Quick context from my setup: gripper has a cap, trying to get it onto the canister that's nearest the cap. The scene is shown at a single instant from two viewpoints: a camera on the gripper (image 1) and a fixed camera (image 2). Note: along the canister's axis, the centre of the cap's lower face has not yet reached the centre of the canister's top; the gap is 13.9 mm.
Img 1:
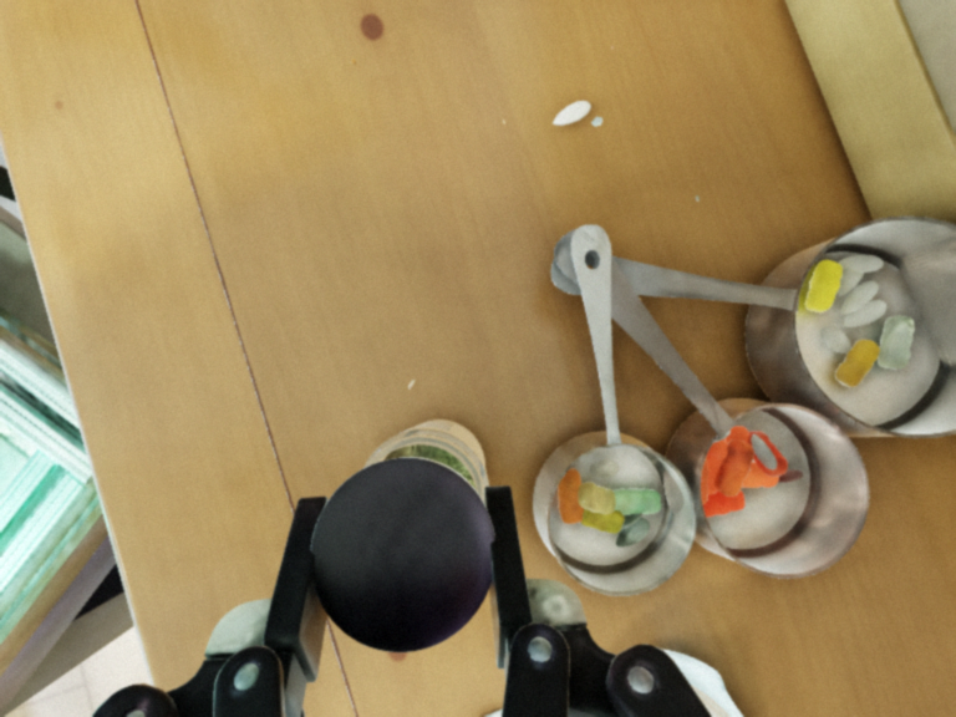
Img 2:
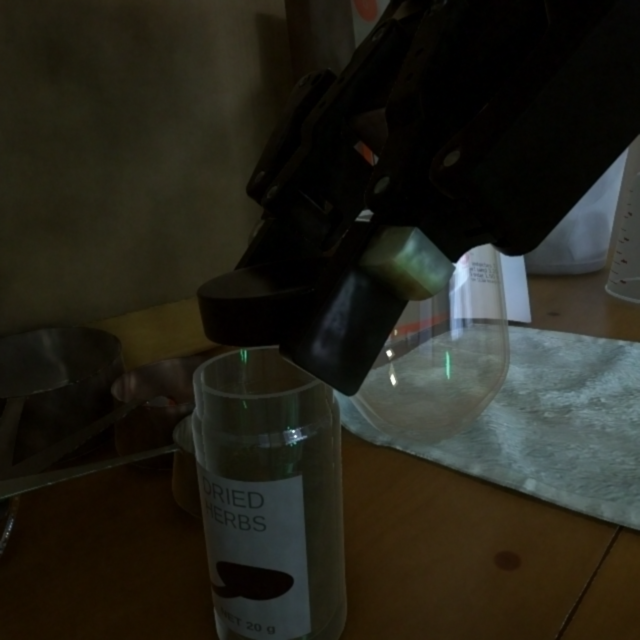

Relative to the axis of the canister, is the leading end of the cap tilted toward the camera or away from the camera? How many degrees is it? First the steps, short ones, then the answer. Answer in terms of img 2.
If it were straight, the cap would be seen about 74° from end-on
It's seen about 74° from end-on
Its back end leans 74 - 74 = 0°
Answer: 0°

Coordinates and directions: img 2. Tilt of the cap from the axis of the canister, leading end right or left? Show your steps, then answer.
Leading end at (285, 317)
10 mm back along its center line: (279, 282)
If it were straight, that would be at (283, 282)
The difference has a component of 4.0 px left
At about 3.73 px/mm, that's 4.0 / 3.73 = 1.1 mm
Its back end leans asin(1.1 / 10) = 6° that way, so its leading end points right
Answer: Right

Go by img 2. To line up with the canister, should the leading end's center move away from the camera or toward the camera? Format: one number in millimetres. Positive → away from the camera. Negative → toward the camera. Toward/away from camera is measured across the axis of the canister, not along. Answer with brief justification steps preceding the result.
Img 2: leading end at (285, 317), canister at (263, 369)
Img 1: leading end at (408, 543), canister at (419, 504)
Let g be the gap along the axis, d the offset away from img 2's camera, and s the offset to the right in img 2
s ≈ 6.9 mm
In img 2 it looks 13.5 mm out along the axis: 0.93 g + 0.37 d - 0.01 s = 13.5
In img 1 it looks 2.2 mm across the axis (right is positive): 1.0 d + 0.09 s = 2.2
Solving: g = 14.0 mm, d = 1.6 mm
Answer: -1.6

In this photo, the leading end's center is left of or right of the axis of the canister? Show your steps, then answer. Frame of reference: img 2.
Leading end at (285, 317), canister at (263, 369)
Gap along the axis ≈ 13.9 mm
Pushed straight on, it lands at (288, 365)
Its miss has a component of 24.9 px right
Scale that way ≈ 3.59 px/mm
Offset = 24.9 / 3.59 = 6.9 mm
Answer: Right
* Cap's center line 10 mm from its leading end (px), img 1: (404, 550)
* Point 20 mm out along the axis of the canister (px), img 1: (410, 521)
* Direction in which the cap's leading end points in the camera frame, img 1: [-0.05, 0.18, 0.98]
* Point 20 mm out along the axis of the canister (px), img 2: (258, 299)
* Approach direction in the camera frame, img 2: [0.04, 0.96, 0.29]
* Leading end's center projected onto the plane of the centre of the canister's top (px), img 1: (414, 529)
